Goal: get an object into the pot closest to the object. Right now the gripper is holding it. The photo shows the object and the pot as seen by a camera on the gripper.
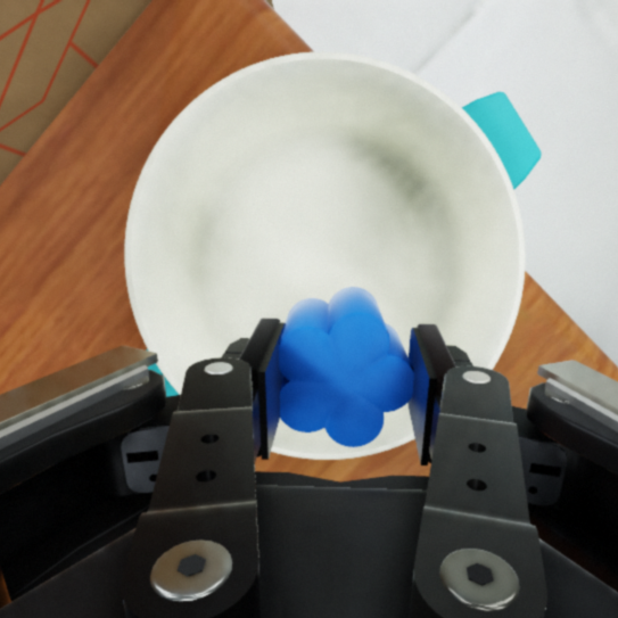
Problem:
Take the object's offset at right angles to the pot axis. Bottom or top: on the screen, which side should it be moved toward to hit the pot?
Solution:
top
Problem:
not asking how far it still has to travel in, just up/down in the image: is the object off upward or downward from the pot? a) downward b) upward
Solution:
a
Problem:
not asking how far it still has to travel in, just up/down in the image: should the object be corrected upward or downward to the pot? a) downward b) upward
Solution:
b
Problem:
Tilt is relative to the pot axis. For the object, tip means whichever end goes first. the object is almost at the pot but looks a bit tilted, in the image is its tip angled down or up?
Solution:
its tip is angled up.
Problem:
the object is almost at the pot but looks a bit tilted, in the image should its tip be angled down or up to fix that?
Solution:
its tip should be angled down.
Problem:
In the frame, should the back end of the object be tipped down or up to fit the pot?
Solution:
up
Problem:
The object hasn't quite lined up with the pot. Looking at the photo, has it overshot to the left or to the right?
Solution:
It has overshot to the right.
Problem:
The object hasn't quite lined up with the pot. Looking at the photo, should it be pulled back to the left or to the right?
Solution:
It should be pulled back to the left.
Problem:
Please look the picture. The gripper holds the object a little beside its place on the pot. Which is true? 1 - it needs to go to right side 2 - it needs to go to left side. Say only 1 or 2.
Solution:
2
